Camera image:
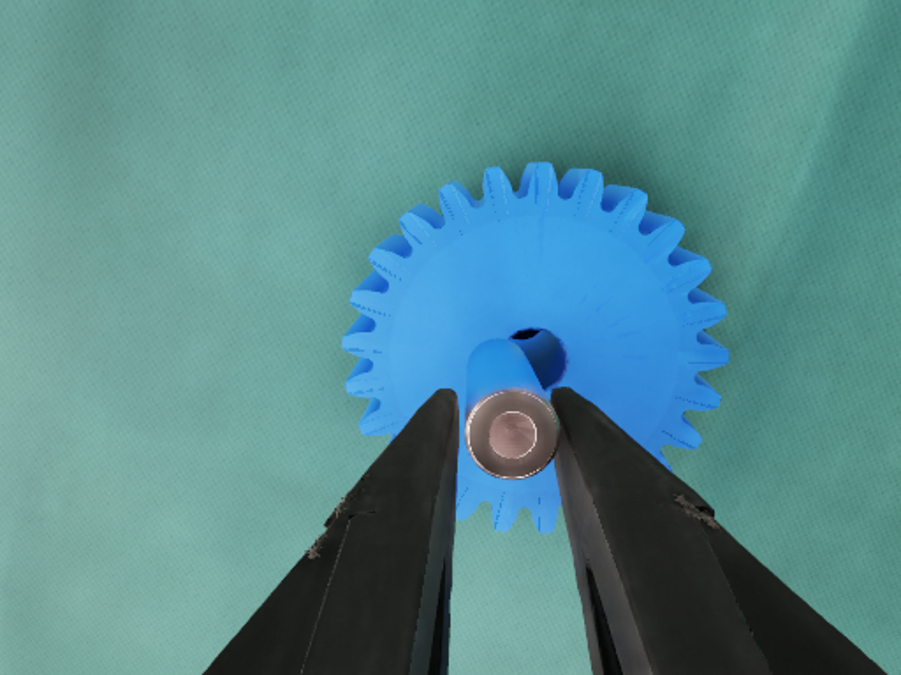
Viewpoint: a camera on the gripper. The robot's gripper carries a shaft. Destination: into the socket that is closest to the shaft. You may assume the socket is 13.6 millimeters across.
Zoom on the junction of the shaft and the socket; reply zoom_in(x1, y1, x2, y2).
zoom_in(370, 210, 640, 480)
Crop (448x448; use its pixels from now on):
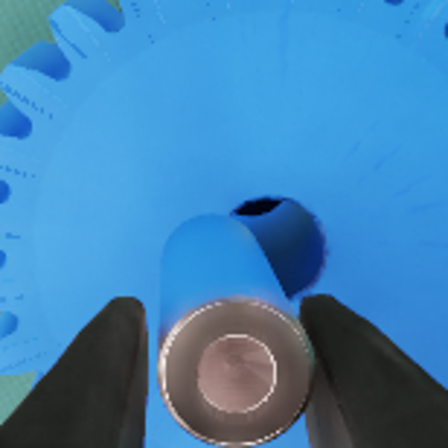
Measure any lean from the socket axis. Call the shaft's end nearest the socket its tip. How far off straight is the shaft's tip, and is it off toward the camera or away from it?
7°, away from the camera
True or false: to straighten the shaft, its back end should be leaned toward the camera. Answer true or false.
false
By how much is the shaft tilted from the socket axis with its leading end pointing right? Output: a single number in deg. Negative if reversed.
-2
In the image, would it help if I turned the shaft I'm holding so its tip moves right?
Yes
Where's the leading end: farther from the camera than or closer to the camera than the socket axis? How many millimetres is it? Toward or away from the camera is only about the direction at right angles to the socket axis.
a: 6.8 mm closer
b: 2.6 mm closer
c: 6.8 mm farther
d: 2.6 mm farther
b
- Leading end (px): [211, 263]
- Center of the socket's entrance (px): [270, 251]
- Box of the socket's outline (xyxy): [216, 200, 324, 302]
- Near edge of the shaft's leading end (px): [202, 213]
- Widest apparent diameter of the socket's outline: 108 px
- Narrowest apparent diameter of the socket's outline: 102 px
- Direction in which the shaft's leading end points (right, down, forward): [0.03, -0.12, 0.99]
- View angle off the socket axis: 17°
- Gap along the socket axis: 9.3 mm
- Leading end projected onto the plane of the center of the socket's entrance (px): [209, 242]
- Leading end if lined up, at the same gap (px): [276, 273]
